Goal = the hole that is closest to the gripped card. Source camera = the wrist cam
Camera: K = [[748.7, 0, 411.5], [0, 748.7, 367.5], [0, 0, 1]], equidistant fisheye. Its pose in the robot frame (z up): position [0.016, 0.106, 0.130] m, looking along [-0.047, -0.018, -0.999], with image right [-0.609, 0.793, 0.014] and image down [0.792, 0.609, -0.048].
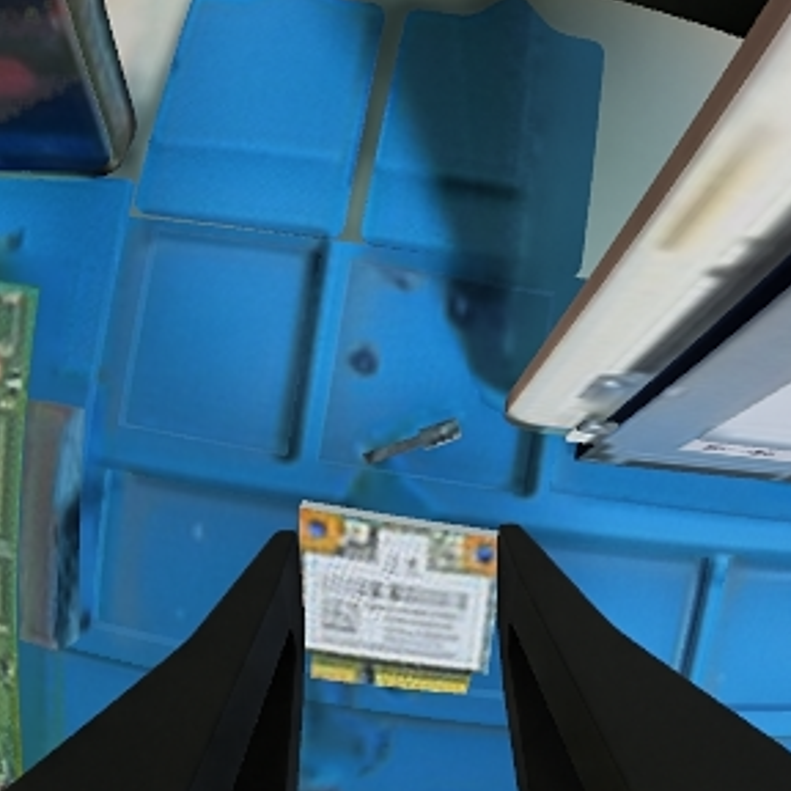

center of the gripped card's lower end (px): (395, 598)
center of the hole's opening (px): (397, 606)
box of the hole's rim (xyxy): [90, 467, 709, 711]
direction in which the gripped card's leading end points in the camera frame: [-0.02, -0.13, 0.99]
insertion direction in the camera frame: [-0.01, 0.05, 1.00]
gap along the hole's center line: 9 mm
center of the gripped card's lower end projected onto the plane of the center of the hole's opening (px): (396, 584)
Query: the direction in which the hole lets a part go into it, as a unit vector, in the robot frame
[0.00, 0.00, -1.00]
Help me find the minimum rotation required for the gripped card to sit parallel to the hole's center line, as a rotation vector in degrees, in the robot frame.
[6, -8, 0]
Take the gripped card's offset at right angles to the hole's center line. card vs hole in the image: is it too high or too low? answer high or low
high
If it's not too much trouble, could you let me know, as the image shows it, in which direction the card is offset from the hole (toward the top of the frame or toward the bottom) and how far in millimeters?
Toward the top of the frame, 4 mm
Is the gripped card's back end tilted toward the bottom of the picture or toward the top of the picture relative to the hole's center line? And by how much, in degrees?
down, 10°
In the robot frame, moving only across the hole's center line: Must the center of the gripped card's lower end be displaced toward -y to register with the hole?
no
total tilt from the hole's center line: 10°
